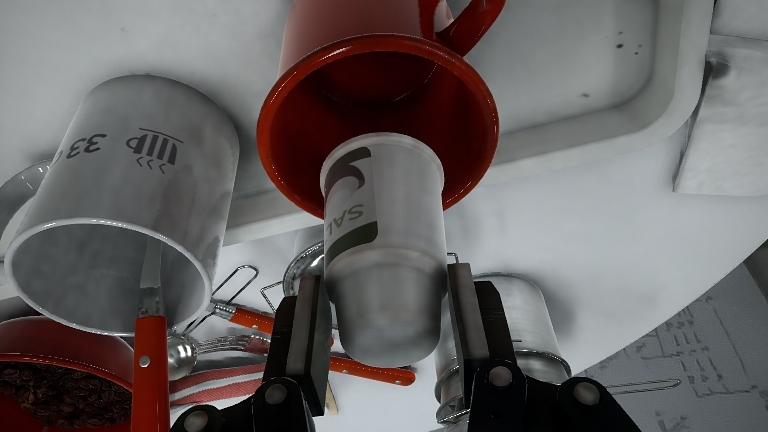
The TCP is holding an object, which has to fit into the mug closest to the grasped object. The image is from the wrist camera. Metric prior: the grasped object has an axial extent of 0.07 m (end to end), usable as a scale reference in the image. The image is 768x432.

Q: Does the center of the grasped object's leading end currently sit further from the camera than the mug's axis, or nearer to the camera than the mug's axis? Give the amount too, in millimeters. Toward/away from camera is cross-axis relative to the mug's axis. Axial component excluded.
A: Further, 4 mm
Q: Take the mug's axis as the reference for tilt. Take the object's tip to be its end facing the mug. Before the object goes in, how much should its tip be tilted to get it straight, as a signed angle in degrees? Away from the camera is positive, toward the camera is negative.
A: +2°
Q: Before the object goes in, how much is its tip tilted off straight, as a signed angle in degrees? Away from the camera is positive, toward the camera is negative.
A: -2°
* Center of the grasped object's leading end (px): (382, 178)
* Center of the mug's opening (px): (379, 149)
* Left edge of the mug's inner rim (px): (271, 159)
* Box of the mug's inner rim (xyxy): [269, 51, 486, 224]
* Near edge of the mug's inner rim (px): (370, 51)
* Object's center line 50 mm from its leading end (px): (387, 291)
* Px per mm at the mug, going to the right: 2.6
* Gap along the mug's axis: 13 mm
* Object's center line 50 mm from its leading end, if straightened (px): (392, 287)
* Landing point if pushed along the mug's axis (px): (380, 156)
